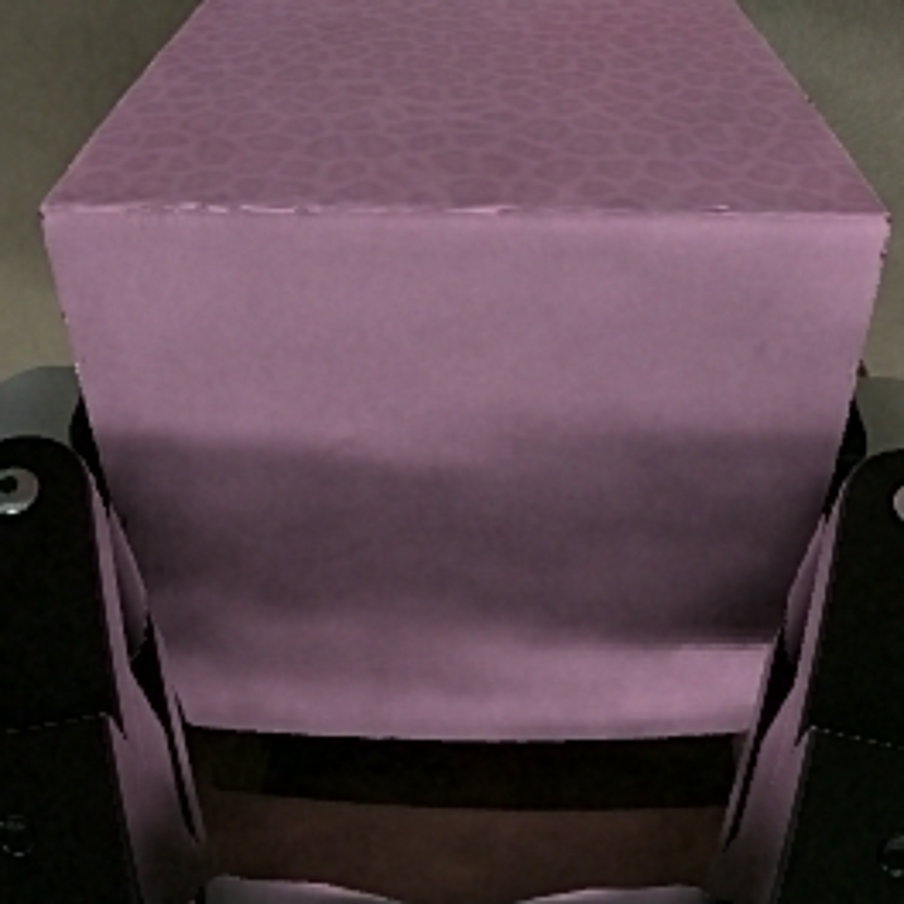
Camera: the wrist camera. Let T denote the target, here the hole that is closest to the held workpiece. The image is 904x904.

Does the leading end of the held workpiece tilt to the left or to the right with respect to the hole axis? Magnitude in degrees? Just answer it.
Left, 1°
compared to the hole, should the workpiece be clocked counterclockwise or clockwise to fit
clockwise
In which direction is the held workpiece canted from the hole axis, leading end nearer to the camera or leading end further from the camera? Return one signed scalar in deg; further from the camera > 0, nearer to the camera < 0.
1
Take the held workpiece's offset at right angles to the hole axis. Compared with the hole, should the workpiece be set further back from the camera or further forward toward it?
Further forward
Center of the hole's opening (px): (508, 590)
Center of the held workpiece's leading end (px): (470, 540)
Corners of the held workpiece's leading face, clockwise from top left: (272, 383), (675, 389), (750, 738), (186, 730)
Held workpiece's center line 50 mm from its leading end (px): (475, 183)
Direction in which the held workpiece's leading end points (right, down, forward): [-0.01, 0.86, 0.51]
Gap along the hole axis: 2.5 mm
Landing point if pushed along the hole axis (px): (471, 553)
